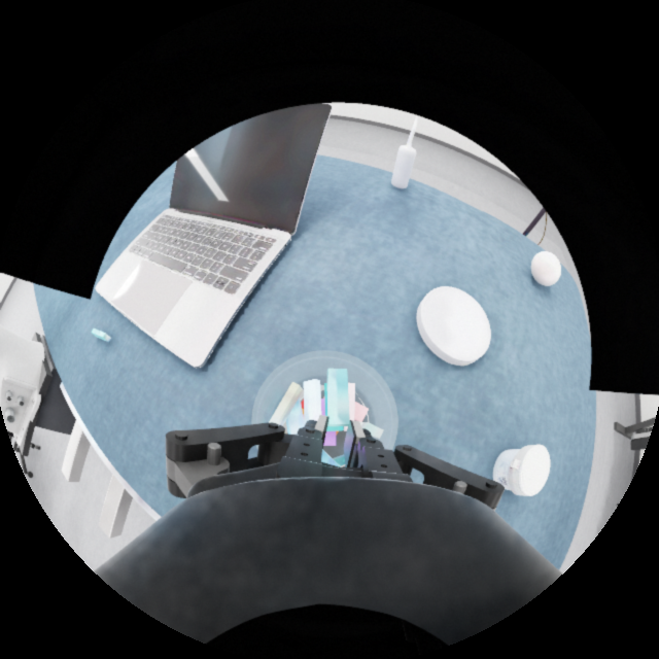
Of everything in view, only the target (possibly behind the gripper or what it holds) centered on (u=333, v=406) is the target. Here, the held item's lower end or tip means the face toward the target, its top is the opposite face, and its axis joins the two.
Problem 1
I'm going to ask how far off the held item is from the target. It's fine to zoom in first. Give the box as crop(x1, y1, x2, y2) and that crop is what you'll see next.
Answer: crop(290, 350, 400, 460)
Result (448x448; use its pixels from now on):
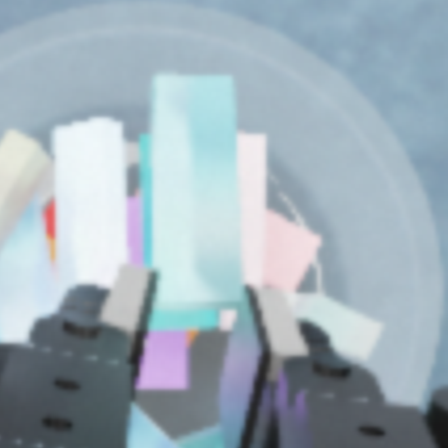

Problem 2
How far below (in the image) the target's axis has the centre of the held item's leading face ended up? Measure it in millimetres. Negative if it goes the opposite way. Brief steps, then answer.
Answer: Lower end at [192, 196], target at [177, 229]
Gap along the axis ≈ 29.1 mm
Pushed straight on, it lands at [182, 219]
Its miss has a component of 9.8 px up in the image
Scale that way ≈ 4.68 px/mm
Offset = 9.8 / 4.68 = 2.1 mm
=> -2.1

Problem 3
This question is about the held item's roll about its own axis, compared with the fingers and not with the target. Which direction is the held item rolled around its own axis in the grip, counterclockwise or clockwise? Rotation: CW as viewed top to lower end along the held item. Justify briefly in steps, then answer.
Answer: Across its lower end, its midline runs from [151, 196] to [232, 196]
Square in the fingers, that would run from [152, 188] to [232, 204]
So it's rolled about 11° counterclockwise
=> Counterclockwise
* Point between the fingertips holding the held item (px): [190, 344]
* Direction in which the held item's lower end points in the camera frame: [-0.10, 0.55, 0.83]
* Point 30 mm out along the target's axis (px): [187, 207]
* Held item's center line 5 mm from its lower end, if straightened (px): [194, 191]
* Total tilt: 8 degrees
